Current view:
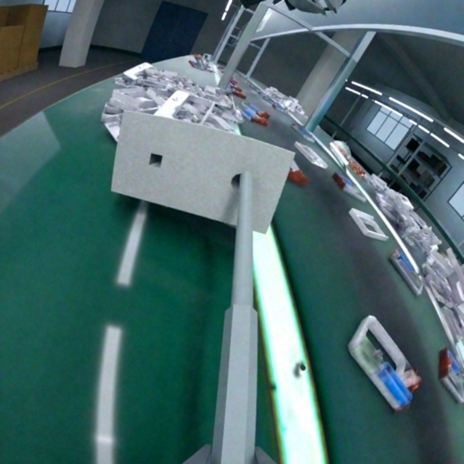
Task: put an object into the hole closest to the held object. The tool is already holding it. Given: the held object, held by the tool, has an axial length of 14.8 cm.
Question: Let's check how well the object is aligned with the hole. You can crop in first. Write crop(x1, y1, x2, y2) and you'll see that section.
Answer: crop(180, 120, 280, 220)
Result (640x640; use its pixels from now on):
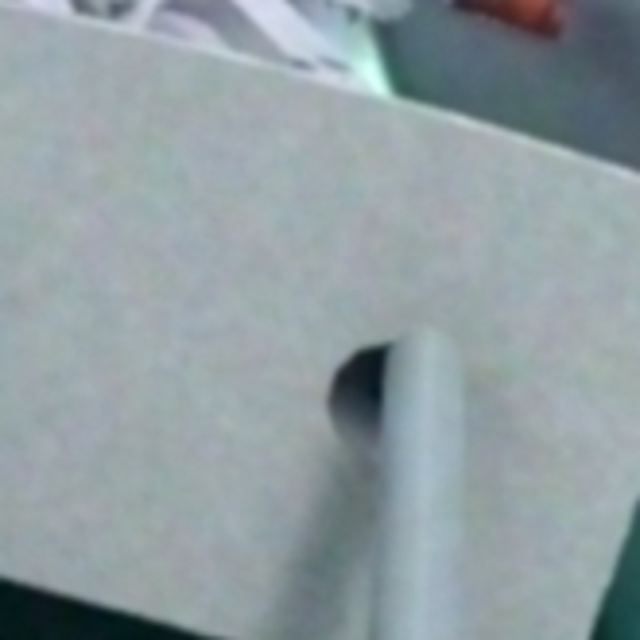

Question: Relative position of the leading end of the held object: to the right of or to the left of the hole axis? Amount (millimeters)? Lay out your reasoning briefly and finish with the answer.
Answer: Leading end at [424, 359], hole at [388, 403]
Gap along the axis ≈ 6.9 mm
Pushed straight in, it lands at [423, 347]
Its miss has a component of 34.5 px to the right
Scale that way ≈ 10.18 px/mm
Offset = 34.5 / 10.18 = 3.4 mm
Final answer: Right, 3.4 mm

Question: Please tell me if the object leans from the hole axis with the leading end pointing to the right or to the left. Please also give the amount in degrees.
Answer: Right, 1 degree

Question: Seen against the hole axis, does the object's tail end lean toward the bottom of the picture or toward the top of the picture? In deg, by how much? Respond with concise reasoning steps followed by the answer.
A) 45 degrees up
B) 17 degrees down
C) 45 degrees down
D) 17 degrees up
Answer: Leading end at [424, 359]
30 mm back along its center line: [419, 538]
If it were straight, that would be at [431, 429]
The difference has a component of 113.2 px toward the bottom of the picture
At about 12.83 px/mm, that's 113.2 / 12.83 = 8.8 mm
Its tail end leans asin(8.8 / 30) = 17° that way, so its leading end points toward the top of the picture
Final answer: B

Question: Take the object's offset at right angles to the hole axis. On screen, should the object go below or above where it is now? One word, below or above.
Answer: below
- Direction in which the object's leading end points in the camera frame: [0.06, -0.65, 0.75]
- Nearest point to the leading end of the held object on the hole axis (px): [387, 417]
